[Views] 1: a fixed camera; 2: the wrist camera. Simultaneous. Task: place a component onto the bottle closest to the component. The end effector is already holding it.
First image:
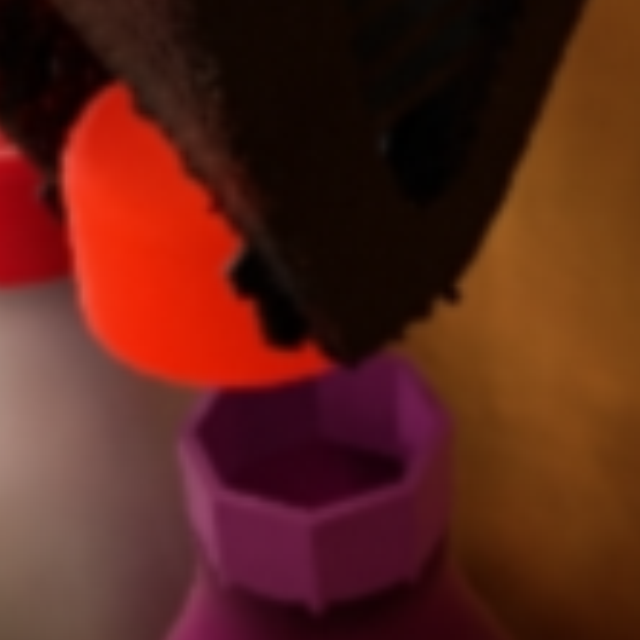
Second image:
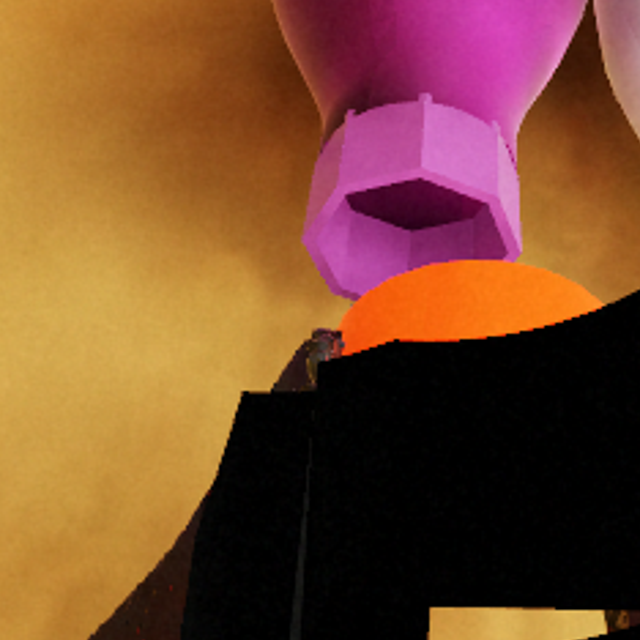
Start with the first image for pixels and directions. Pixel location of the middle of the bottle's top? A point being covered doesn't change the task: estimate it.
[312, 425]
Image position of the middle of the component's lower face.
[250, 273]
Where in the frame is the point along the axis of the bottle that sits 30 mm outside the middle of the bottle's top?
[291, 147]
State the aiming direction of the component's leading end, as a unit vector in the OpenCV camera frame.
[0.20, 0.67, 0.71]
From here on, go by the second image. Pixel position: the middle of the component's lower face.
[477, 356]
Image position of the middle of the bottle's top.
[412, 246]
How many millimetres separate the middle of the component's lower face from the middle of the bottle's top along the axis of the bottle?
13.4 mm
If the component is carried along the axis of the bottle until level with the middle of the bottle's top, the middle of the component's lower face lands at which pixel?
[477, 255]
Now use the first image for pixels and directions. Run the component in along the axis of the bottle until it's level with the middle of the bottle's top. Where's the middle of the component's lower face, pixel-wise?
[261, 385]
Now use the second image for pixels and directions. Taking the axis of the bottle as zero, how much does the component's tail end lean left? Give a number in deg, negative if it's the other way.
0.4
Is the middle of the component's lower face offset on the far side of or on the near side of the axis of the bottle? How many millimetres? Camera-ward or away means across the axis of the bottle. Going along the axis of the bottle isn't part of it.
far side, 1.3 mm
